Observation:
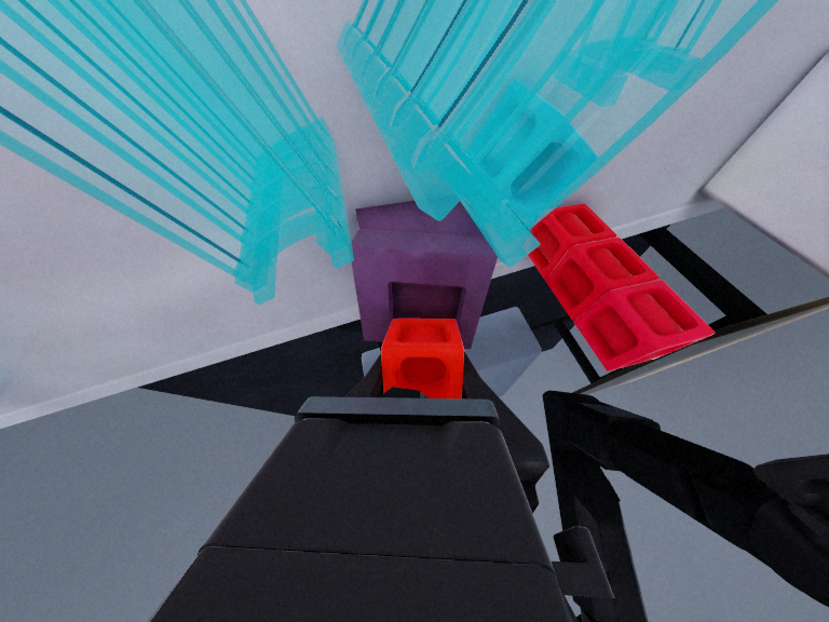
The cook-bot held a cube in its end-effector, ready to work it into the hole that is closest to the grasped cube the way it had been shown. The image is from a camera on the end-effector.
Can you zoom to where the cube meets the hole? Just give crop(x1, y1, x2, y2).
crop(280, 210, 480, 410)
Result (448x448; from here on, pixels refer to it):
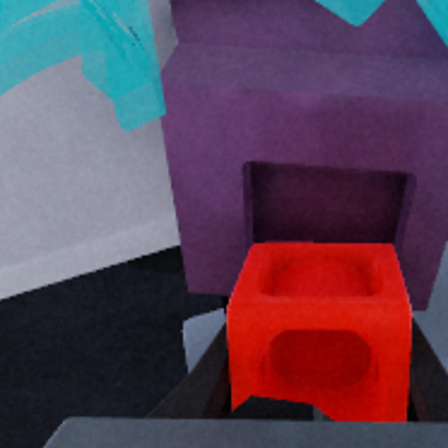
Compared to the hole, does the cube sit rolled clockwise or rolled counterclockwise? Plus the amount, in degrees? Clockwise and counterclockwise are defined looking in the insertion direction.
4° counterclockwise
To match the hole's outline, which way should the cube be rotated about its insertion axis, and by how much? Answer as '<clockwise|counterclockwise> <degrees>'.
clockwise 4
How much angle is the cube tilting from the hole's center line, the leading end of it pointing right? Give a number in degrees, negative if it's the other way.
0
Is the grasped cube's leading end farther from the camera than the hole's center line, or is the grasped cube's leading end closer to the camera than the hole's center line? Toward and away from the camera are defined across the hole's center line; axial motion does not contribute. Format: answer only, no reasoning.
Farther
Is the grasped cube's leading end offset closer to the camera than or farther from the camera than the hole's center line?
Farther
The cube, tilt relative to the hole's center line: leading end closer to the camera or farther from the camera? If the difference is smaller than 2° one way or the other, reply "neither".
Farther
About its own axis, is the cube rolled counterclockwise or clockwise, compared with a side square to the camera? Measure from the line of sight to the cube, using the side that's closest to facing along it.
Counterclockwise
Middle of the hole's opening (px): (324, 232)
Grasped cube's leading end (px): (322, 305)
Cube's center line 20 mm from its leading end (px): (320, 337)
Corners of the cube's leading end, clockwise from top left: (251, 241), (393, 241), (388, 364), (257, 362)
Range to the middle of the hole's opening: 16.6 cm
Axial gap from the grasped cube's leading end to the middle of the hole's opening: 9.7 mm
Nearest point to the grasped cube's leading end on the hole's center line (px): (322, 254)
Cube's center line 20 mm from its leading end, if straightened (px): (319, 357)
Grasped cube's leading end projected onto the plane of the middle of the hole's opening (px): (323, 282)
